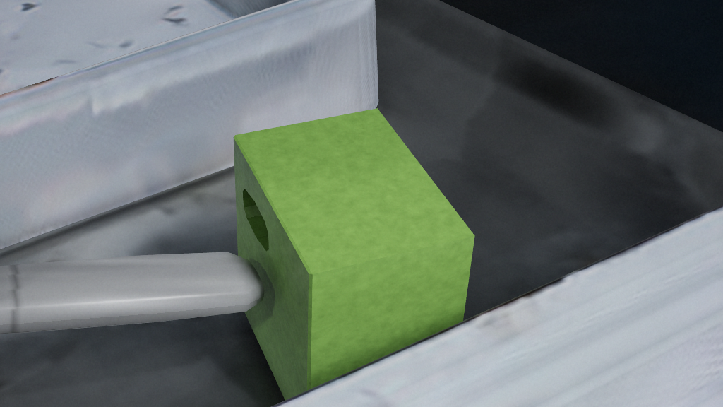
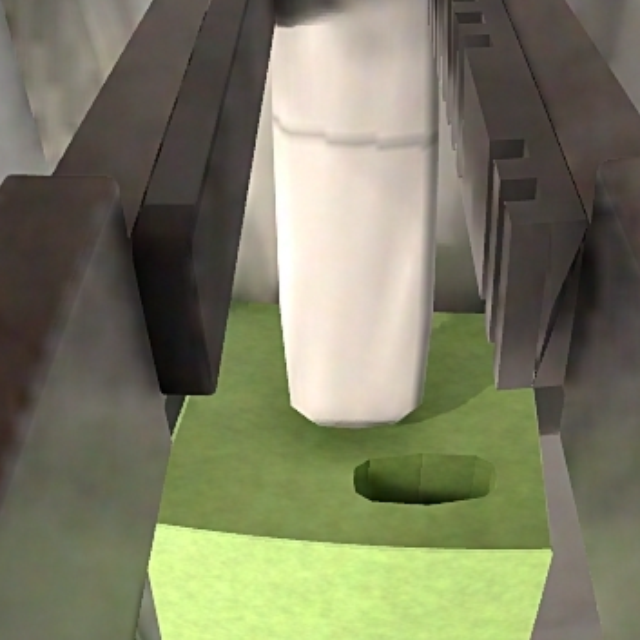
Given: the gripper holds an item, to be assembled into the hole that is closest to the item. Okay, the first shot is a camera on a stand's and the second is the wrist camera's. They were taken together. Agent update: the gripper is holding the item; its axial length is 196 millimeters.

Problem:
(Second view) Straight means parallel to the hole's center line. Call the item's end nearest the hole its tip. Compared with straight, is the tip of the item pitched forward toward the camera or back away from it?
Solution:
The tip is pitched back away from the camera.
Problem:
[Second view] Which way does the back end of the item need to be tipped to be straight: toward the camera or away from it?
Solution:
The back end needs to be tipped away from the camera.
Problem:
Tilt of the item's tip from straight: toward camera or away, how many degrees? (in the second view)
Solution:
Away, 12°
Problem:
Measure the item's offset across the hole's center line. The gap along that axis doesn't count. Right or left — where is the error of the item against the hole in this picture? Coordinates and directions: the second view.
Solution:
Left
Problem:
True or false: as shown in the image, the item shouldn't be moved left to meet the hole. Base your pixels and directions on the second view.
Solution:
True
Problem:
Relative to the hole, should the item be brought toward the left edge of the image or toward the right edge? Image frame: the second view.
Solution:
It should be brought toward the right edge.
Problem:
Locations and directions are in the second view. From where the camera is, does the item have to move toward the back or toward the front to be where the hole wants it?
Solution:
front
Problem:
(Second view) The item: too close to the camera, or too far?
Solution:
Too far
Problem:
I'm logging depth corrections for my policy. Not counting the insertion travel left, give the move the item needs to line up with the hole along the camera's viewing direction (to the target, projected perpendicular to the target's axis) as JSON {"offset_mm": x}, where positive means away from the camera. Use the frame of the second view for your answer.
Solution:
{"offset_mm": -10.0}
